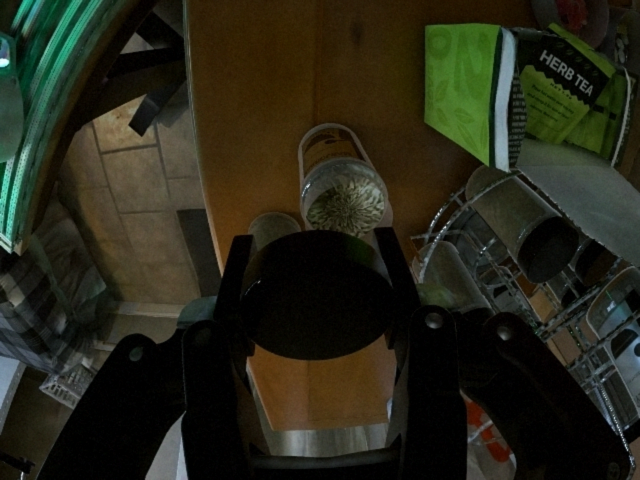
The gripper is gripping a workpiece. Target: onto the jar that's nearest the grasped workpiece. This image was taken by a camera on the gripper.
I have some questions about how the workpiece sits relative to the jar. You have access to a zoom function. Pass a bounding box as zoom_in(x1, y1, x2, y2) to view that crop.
zoom_in(150, 160, 420, 430)
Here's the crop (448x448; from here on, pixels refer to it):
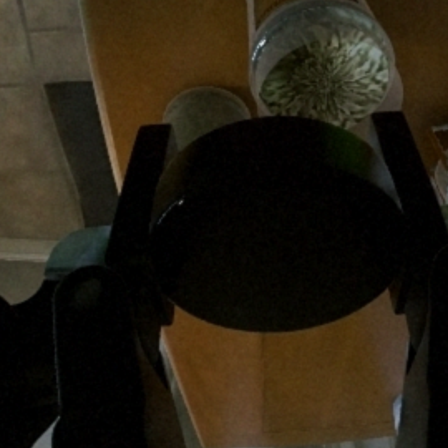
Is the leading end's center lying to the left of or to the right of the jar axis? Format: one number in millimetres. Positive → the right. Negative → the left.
-16
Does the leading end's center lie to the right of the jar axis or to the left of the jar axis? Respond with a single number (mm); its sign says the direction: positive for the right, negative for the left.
-16
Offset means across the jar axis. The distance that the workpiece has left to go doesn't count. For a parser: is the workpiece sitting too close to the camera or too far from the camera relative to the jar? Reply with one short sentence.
It is too close to the camera.
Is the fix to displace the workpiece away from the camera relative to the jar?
Yes
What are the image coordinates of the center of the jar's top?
(325, 83)
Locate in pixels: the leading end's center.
(275, 214)
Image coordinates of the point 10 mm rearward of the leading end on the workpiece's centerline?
(278, 256)
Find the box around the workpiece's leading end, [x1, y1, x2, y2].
[153, 115, 393, 285]
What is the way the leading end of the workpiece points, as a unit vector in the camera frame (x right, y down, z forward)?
[-0.07, -0.59, 0.80]
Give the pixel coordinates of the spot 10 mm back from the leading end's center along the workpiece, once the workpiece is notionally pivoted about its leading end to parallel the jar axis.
(279, 257)
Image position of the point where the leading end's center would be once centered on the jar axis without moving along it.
(365, 234)
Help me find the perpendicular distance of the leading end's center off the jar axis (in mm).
19
